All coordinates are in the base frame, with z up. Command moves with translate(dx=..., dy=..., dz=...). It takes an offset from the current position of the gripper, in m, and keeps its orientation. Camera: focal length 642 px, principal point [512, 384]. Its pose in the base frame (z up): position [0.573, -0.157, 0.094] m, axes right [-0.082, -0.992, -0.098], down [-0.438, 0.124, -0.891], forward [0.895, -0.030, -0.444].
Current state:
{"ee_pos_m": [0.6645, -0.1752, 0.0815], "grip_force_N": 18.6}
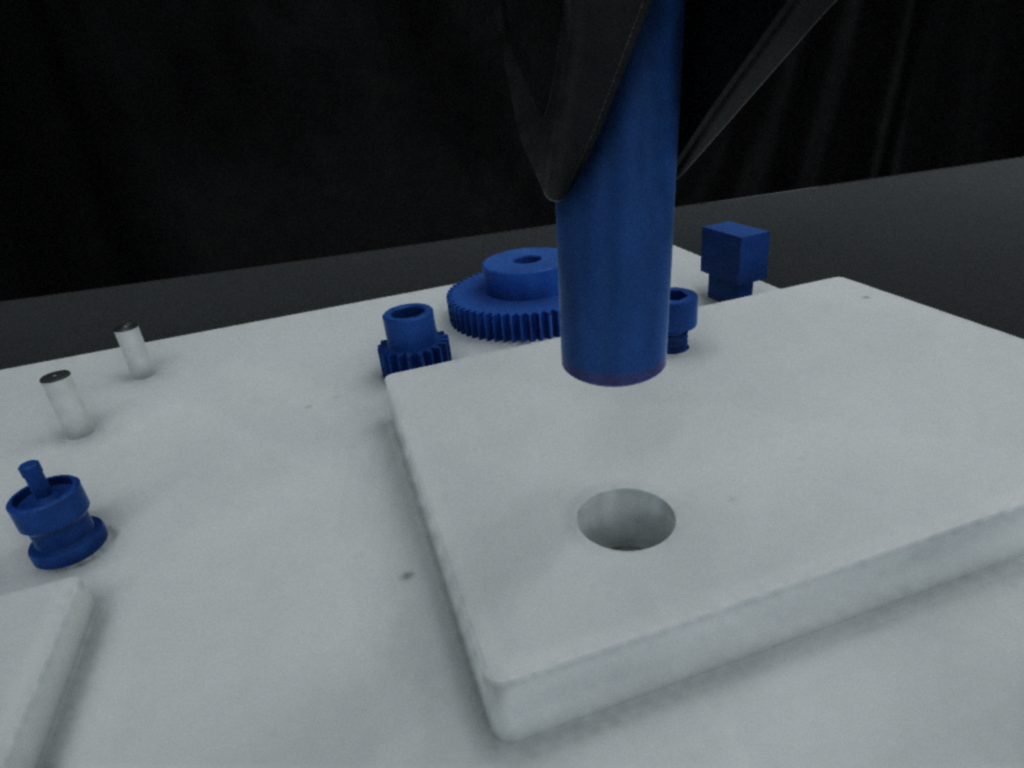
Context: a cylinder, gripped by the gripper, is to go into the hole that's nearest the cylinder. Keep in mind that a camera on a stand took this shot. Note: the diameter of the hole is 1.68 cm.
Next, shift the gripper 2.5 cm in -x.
translate(dx=-0.0250, dy=0.0000, dz=0.0000)
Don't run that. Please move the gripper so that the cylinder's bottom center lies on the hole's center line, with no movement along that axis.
translate(dx=-0.0019, dy=-0.0009, dz=0.0000)
